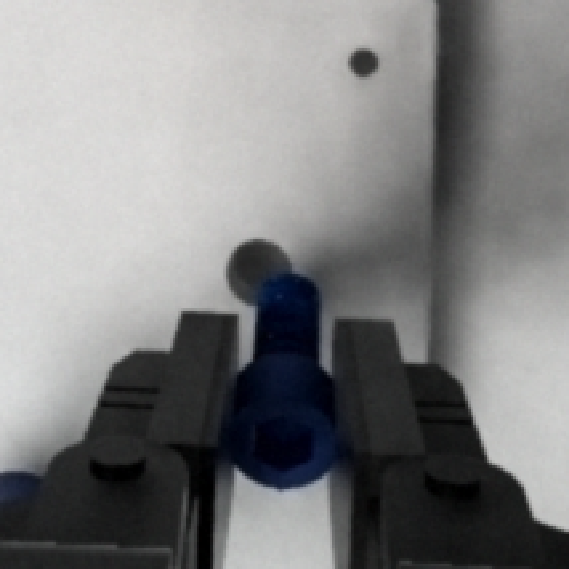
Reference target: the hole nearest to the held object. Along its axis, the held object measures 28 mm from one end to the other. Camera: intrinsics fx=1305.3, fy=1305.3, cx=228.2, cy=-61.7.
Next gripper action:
Swing the held object's rear end 21 deg toward the top of the picture, pivoting on its leading end. Shift the held object 4.4 mm to the left and 1.9 mm toward the top of the picture. Then slide it straight in.
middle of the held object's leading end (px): (289, 297)
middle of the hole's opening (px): (259, 273)
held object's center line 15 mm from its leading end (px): (285, 369)
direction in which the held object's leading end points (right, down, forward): [0.07, -0.32, 0.94]
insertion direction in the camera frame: [0.11, 0.04, 0.99]

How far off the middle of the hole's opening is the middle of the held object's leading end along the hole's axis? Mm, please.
Can't tell exactly when looking along the axis: probably 0 to 14 mm. A look from the side would settle it.
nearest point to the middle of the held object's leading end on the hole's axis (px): (256, 281)
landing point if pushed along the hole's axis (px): (291, 288)
